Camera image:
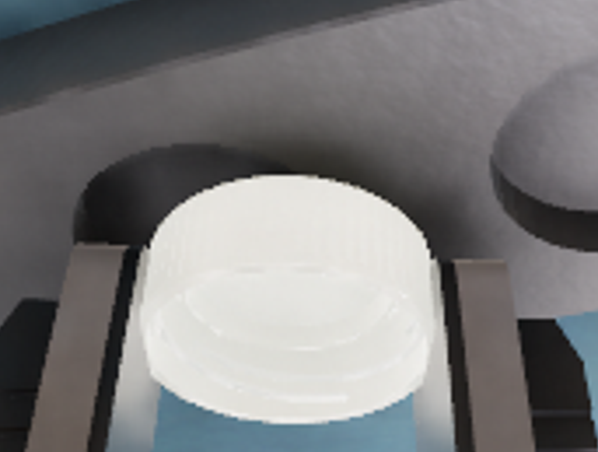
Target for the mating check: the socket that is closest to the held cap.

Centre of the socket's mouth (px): x=205, y=243
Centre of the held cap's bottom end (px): x=290, y=263
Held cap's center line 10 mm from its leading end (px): x=286, y=345
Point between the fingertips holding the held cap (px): x=286, y=361
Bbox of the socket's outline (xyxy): [71, 144, 340, 325]
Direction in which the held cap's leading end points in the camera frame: [0.02, -0.80, 0.60]
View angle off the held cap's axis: 53.9 degrees
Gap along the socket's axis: 6 mm
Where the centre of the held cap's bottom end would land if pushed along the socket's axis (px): x=291, y=218
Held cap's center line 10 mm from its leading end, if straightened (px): x=287, y=341
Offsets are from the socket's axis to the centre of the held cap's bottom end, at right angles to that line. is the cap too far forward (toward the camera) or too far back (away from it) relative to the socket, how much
too far forward, 5 mm
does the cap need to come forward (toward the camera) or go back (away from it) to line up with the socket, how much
back, 5 mm
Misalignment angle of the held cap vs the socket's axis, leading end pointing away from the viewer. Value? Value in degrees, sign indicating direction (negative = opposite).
-4.5
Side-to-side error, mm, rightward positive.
9 mm
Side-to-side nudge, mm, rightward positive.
-9 mm
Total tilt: 4.5 degrees
